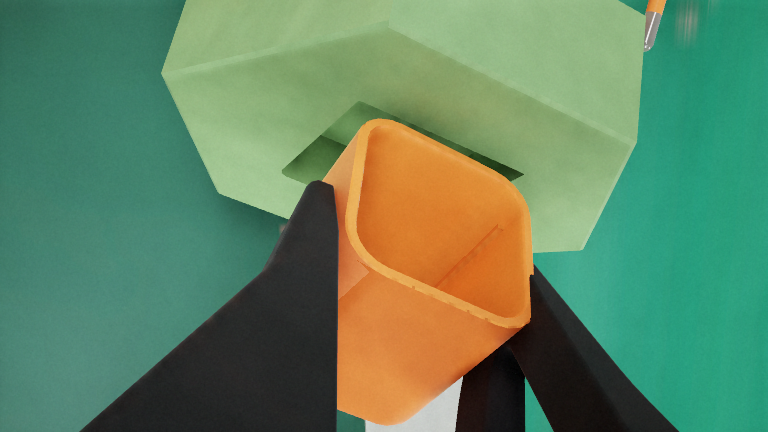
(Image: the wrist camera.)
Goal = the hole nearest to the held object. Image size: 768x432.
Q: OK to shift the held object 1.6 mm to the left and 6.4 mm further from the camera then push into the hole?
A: Not yet. Swing the held object's tail end 4° to the left and 22° further from the camera, pivoting on its leading end. Then make that move, and guide it straight in.
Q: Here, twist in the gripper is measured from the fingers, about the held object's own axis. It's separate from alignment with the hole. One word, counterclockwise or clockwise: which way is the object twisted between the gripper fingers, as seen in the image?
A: clockwise
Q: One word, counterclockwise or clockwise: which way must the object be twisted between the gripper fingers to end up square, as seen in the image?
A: counterclockwise
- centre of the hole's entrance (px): x=393, y=173
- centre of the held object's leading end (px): x=395, y=209
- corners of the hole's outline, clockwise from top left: x=277, y=173, x=359, y=100, x=525, y=174, x=420, y=229
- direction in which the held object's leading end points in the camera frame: [0.07, -0.70, 0.71]
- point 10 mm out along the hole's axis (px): x=384, y=221
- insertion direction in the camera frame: [0.18, -0.90, 0.40]
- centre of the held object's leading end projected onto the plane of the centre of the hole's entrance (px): x=405, y=159
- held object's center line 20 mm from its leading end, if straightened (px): x=374, y=317
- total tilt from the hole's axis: 22°
